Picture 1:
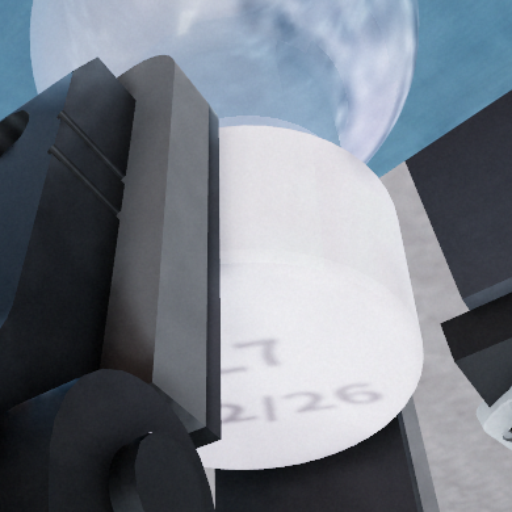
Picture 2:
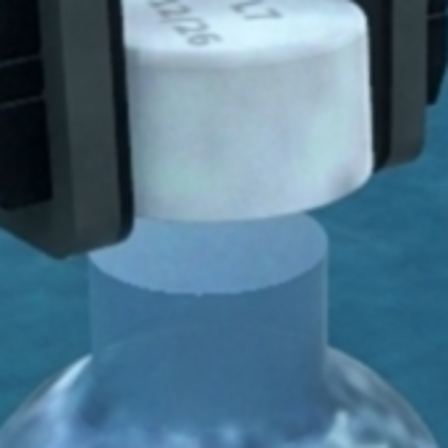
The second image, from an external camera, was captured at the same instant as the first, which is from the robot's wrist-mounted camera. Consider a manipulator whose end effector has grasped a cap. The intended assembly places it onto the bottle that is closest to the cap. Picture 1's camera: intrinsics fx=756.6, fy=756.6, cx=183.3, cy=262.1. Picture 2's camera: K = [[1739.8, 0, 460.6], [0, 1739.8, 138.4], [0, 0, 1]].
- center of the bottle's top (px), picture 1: [238, 213]
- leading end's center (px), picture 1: [242, 250]
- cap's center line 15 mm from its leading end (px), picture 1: [248, 364]
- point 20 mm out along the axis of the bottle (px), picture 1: [256, 346]
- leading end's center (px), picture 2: [223, 170]
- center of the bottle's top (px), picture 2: [208, 241]
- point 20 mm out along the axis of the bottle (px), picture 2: [205, 68]
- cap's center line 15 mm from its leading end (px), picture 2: [218, 35]
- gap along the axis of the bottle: 8.2 mm
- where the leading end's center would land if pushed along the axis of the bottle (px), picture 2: [224, 239]
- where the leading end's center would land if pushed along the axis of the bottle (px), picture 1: [236, 201]

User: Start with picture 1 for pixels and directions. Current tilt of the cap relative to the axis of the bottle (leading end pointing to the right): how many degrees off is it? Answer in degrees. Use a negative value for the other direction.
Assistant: +3

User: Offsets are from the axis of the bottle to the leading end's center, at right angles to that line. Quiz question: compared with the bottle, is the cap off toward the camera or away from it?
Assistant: Toward it

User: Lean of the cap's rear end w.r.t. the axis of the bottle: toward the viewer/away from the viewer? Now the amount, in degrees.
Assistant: away, 1°

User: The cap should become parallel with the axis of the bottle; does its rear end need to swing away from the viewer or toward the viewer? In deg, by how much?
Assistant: toward, 1°

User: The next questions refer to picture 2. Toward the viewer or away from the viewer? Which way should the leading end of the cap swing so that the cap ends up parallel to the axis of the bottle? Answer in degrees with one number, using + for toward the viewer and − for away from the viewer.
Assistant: -3
